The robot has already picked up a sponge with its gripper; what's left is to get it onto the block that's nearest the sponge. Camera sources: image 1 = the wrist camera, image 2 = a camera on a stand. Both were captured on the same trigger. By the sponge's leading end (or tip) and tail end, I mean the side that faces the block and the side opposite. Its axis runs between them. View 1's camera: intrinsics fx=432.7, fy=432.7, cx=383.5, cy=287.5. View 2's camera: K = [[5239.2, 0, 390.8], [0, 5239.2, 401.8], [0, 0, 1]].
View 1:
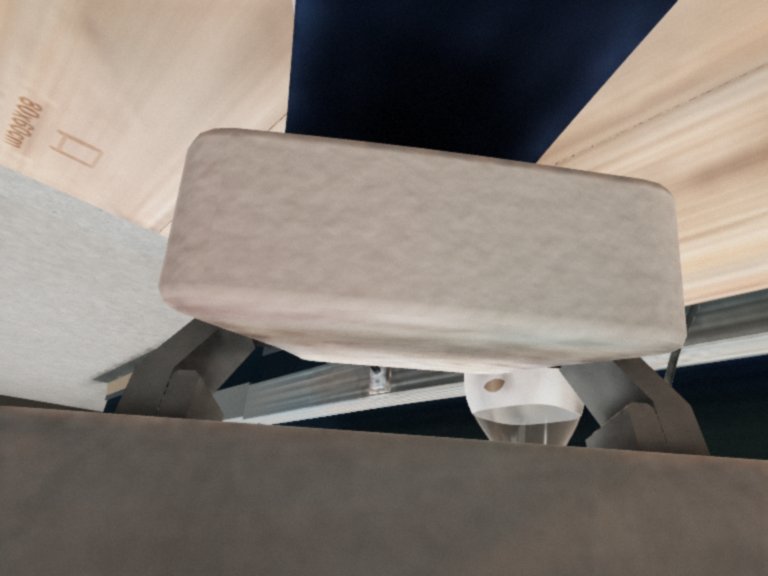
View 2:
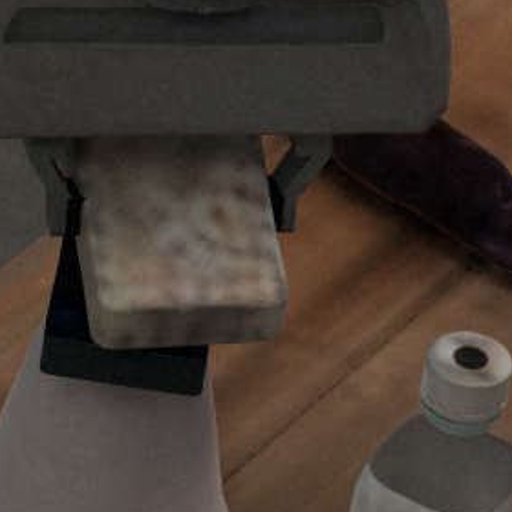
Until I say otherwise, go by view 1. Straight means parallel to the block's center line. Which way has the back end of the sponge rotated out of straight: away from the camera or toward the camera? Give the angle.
Away from the camera, 14°

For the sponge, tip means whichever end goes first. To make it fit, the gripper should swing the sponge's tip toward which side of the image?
Left

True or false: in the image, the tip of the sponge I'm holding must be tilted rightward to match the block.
False

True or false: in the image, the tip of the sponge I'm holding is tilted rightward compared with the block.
True

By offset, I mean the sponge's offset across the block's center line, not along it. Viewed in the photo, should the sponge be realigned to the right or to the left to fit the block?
Left

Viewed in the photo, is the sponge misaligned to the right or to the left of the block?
Right

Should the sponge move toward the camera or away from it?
toward

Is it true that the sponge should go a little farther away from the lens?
No

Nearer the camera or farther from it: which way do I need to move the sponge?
Nearer the camera.
